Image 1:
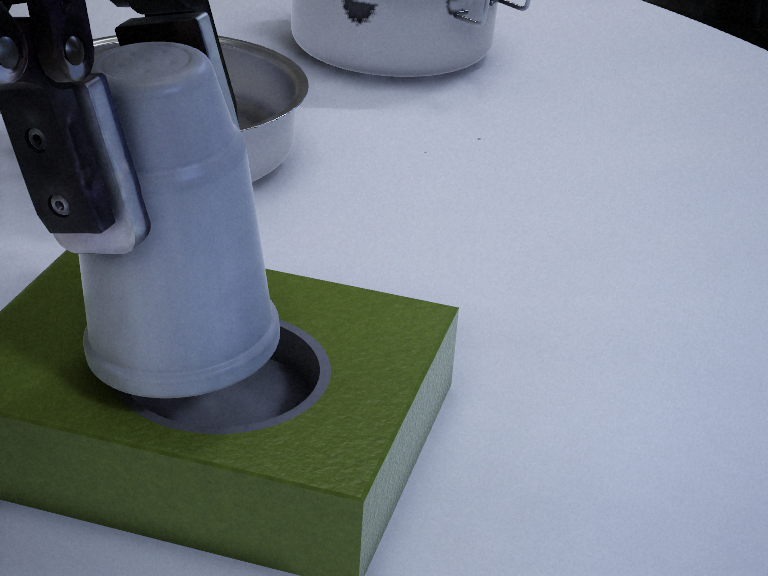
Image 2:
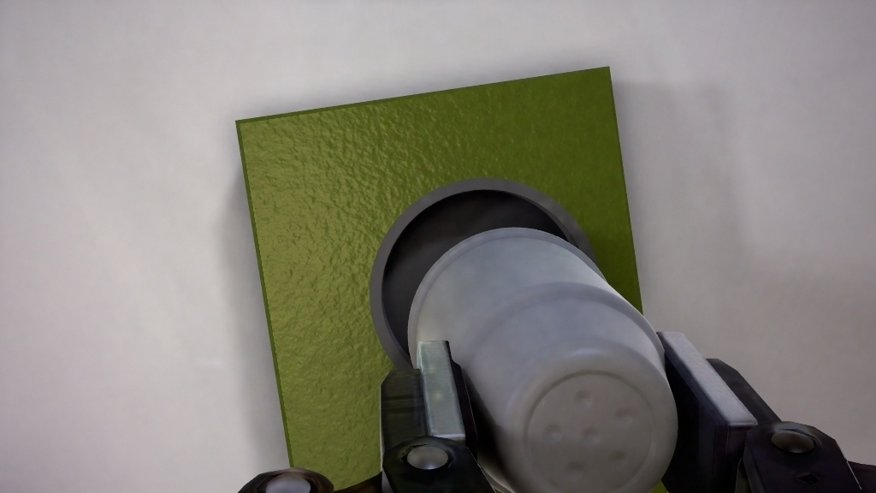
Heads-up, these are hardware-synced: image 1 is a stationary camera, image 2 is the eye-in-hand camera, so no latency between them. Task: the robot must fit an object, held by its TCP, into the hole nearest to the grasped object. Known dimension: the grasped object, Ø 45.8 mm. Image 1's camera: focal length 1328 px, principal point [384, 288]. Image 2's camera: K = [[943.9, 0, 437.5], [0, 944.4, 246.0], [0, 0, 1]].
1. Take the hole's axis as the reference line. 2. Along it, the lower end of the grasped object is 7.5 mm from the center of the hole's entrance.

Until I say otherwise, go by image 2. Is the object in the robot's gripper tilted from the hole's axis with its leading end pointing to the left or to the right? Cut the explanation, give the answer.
Left

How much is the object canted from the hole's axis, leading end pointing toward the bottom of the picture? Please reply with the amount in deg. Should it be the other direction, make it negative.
-4.6

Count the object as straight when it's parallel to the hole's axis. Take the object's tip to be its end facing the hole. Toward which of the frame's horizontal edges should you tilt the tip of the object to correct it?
Toward the bottom edge

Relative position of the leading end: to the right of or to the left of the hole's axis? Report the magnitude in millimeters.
5.1 mm right

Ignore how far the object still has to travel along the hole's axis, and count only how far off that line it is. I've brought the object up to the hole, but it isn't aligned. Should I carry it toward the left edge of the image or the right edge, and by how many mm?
The left edge, 5.1 mm

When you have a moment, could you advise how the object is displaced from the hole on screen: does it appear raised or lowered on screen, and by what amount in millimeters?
Lowered, 7.3 mm

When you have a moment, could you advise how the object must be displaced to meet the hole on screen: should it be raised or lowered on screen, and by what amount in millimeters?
Raised, 7.3 mm
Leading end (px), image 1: [183, 343]
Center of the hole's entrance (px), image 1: [221, 367]
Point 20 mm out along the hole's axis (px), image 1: [221, 296]
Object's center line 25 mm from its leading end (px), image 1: [171, 252]
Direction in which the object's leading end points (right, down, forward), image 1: [0.04, 0.85, 0.52]
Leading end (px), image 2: [511, 330]
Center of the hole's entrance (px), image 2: [485, 293]
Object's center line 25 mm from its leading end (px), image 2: [532, 358]
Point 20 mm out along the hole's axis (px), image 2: [493, 303]
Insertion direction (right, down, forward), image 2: [-0.03, -0.05, 1.00]
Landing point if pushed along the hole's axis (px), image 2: [507, 325]
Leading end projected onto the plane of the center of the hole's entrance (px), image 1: [184, 369]
